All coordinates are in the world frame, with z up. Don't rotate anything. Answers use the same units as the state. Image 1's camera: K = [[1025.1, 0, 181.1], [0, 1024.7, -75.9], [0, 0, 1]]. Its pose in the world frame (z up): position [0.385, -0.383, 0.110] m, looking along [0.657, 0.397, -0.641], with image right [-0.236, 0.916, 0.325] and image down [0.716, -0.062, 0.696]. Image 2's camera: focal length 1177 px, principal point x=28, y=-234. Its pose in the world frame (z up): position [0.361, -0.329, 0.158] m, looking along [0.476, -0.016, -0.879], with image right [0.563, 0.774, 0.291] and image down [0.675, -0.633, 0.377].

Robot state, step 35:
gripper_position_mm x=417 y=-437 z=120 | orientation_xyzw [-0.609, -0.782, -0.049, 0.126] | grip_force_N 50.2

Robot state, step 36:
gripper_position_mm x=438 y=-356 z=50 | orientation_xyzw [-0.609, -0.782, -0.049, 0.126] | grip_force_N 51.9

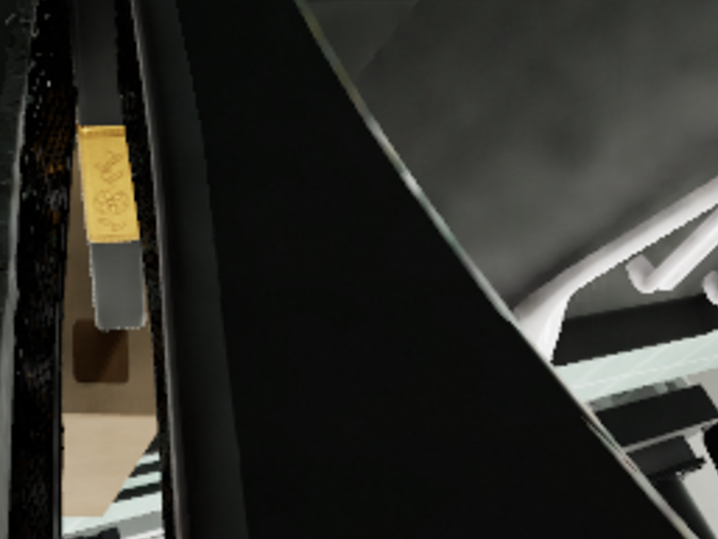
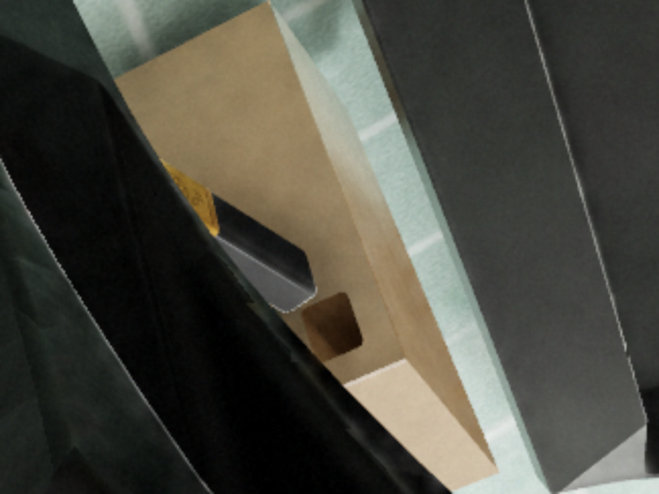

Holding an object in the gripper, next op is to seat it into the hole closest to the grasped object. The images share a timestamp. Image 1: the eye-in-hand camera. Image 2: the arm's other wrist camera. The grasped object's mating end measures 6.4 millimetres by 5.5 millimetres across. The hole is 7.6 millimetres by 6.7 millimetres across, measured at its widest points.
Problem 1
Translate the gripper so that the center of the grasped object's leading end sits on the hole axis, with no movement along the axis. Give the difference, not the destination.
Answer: x=0 y=0 z=1
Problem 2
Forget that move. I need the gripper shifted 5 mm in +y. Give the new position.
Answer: x=438 y=-351 z=50
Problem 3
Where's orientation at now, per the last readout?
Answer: [-0.609, -0.782, -0.049, 0.126]
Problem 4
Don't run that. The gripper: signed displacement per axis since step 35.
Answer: x=21 y=81 z=-70
